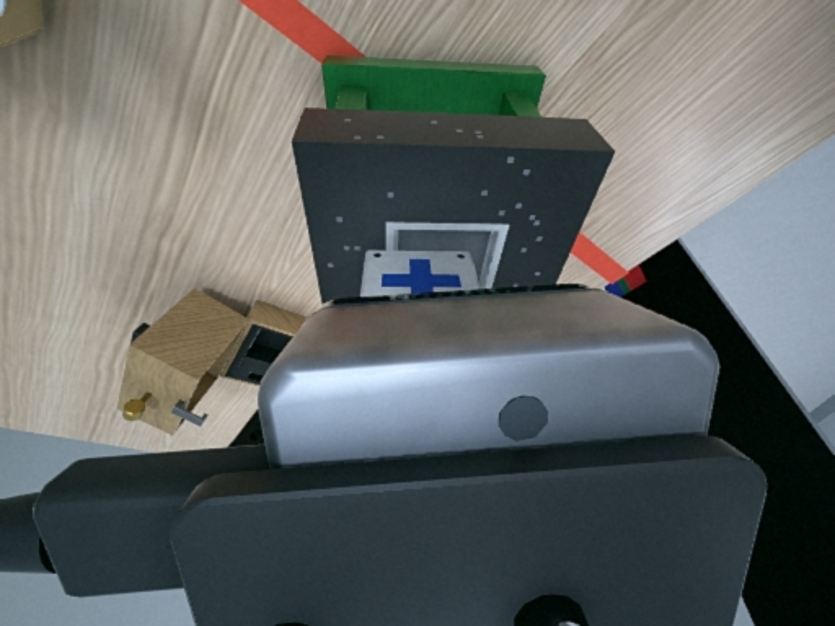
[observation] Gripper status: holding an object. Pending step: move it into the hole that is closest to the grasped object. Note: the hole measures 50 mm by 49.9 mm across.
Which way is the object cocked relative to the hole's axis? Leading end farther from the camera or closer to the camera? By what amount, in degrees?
farther, 7°
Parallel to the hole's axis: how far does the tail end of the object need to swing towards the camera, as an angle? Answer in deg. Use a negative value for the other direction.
-7
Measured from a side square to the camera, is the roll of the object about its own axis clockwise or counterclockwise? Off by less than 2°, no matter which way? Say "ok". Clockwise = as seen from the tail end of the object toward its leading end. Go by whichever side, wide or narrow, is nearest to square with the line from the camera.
clockwise
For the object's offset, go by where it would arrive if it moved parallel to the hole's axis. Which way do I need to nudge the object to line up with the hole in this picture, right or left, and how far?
Right, 13.8 mm
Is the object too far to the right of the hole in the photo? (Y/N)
N
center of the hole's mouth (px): (441, 270)
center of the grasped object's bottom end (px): (416, 291)
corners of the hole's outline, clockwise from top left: (394, 229), (499, 231), (480, 303), (393, 303)
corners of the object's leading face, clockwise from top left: (365, 248), (471, 250), (459, 326), (370, 326)
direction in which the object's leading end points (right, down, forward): [-0.04, -0.66, 0.75]
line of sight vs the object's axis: 38°
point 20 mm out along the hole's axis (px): (445, 297)
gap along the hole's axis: 14.5 mm
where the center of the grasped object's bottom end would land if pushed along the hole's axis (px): (415, 271)
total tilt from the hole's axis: 7°
